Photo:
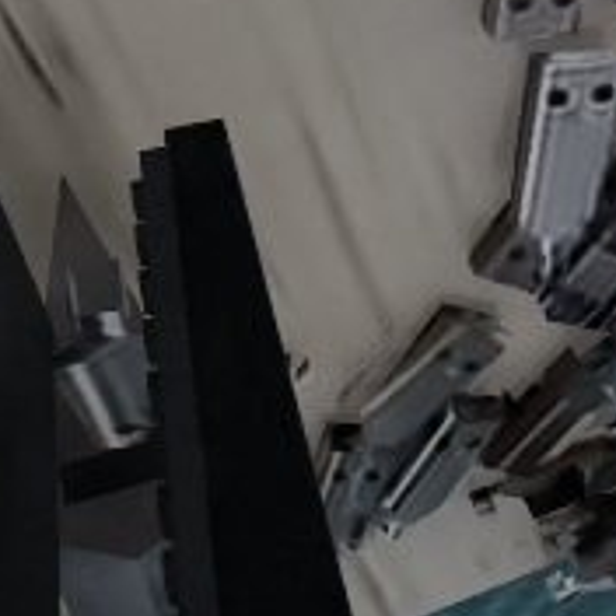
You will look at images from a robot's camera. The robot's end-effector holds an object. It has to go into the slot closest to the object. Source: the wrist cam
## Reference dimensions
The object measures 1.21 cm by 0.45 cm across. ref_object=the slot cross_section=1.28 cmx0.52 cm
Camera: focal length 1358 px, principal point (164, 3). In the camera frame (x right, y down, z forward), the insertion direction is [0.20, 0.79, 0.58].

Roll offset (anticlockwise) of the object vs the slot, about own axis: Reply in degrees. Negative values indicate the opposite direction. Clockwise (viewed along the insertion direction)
-6.2
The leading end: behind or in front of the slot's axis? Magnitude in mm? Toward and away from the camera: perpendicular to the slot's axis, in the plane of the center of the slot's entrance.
5 mm in front
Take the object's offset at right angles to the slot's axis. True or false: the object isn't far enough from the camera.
True
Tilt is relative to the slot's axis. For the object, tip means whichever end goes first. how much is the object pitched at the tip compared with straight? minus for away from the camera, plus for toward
-20.3°
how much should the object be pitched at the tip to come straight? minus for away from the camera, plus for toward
+20.3°
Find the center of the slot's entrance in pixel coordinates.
(119, 468)
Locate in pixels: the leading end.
(156, 417)
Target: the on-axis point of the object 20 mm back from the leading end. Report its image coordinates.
(124, 350)
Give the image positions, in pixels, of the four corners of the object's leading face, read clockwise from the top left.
(94, 406), (213, 383), (220, 428), (100, 451)
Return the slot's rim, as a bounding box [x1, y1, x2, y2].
[58, 432, 182, 506]
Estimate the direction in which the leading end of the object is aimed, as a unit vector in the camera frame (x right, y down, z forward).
[0.14, 0.54, 0.83]
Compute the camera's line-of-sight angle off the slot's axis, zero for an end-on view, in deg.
37.1
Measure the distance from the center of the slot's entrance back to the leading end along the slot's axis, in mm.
12
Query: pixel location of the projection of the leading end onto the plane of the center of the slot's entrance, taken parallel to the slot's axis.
(179, 486)
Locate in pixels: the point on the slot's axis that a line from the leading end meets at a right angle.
(94, 400)
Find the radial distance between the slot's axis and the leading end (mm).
7
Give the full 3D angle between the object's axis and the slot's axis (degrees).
20.6
